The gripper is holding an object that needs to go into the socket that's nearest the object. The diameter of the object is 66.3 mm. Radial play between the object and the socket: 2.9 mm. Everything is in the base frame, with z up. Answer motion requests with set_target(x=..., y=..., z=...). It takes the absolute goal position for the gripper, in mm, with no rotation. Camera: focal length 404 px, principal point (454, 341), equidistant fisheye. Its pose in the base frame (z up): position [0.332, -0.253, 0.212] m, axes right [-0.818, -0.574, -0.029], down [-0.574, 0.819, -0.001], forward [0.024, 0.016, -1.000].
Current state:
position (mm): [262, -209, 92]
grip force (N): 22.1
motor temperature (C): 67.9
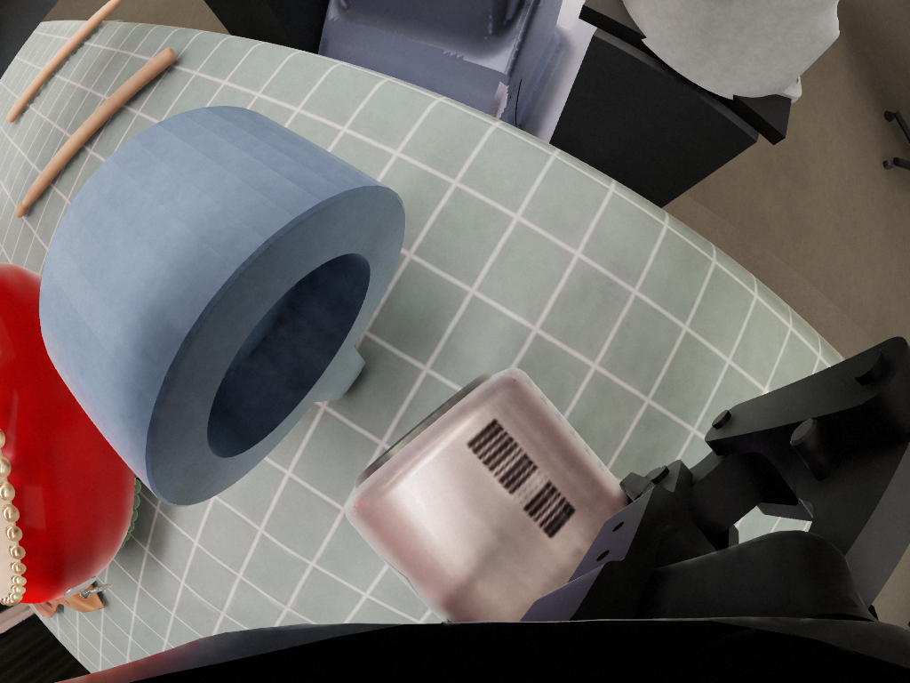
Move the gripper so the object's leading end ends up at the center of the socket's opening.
set_target(x=303, y=-204, z=97)

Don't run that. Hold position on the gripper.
set_target(x=262, y=-209, z=92)
